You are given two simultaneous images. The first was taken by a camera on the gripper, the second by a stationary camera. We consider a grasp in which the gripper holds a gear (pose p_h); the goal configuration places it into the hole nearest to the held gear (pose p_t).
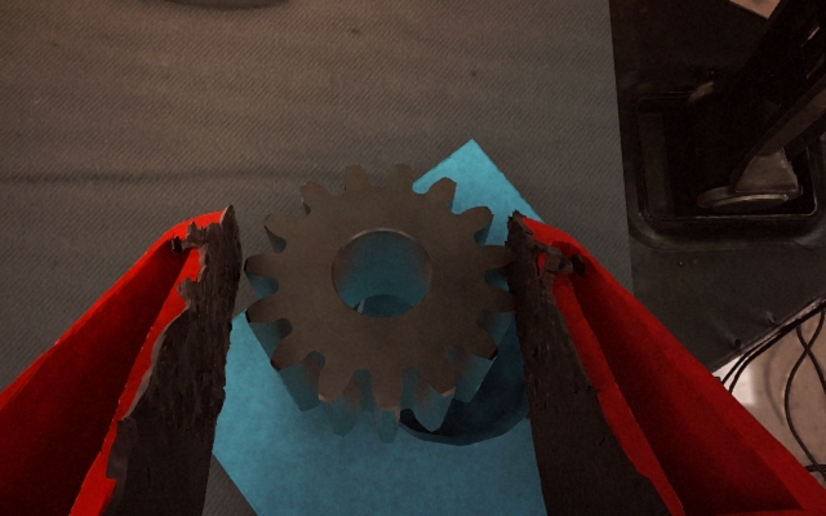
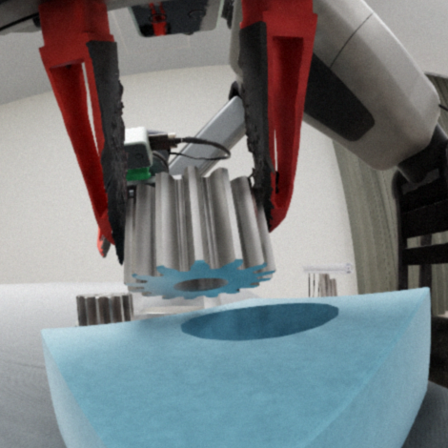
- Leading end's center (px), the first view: (383, 330)
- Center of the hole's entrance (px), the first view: (455, 338)
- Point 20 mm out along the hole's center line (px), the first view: (470, 332)
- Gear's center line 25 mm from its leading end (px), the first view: (382, 273)
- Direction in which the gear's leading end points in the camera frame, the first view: [-0.04, 0.47, 0.88]
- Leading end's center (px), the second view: (200, 285)
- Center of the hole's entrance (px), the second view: (259, 318)
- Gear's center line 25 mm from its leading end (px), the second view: (193, 207)
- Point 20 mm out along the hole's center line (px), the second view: (253, 248)
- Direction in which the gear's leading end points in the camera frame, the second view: [0.08, 0.85, -0.52]
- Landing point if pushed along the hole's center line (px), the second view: (204, 323)
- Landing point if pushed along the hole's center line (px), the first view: (383, 333)
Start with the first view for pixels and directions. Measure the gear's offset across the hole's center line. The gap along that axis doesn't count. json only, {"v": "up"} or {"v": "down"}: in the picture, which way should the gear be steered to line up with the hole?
{"v": "down"}
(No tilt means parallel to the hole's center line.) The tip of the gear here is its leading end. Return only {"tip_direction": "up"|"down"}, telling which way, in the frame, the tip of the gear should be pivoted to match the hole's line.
{"tip_direction": "up"}
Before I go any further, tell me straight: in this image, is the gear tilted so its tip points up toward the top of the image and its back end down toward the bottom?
No
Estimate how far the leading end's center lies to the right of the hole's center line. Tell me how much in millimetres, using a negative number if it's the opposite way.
-15.6
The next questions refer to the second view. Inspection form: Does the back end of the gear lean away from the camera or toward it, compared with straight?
The back end leans 17° away from the camera.
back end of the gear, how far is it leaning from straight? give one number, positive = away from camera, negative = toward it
+17°
